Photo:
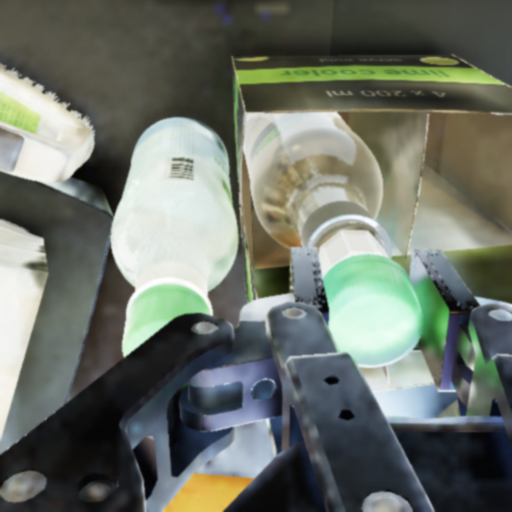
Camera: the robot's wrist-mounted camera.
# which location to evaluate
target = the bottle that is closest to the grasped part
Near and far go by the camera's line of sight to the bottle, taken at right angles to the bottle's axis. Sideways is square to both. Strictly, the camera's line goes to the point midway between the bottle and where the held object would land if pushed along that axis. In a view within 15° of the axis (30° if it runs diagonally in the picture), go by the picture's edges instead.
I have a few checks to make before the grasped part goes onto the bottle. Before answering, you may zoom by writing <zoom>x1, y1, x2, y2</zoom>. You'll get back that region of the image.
<zoom>290, 220, 440, 370</zoom>
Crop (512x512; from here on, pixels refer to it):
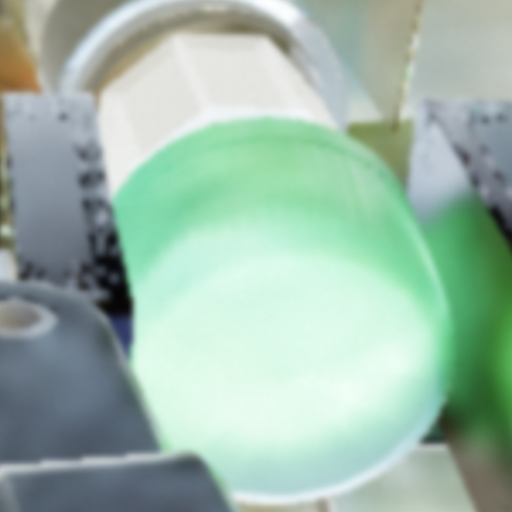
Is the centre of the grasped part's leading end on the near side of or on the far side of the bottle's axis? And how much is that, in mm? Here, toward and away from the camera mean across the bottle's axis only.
Far side, 2.4 mm
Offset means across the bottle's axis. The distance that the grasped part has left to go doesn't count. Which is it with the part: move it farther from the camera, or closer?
Move it closer to the camera, 2.4 mm.
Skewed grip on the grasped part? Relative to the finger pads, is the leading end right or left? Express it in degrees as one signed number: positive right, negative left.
-0.1
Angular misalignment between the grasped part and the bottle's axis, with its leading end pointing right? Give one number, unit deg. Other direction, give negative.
+5.9
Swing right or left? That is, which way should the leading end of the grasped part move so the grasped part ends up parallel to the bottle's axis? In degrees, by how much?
Left, 5.9 deg
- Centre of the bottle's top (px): [239, 213]
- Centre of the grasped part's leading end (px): [254, 253]
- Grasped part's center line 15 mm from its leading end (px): [282, 364]
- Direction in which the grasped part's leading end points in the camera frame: [0.02, -0.49, 0.87]
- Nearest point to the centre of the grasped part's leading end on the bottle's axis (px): [247, 229]
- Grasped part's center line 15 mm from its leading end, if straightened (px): [302, 359]
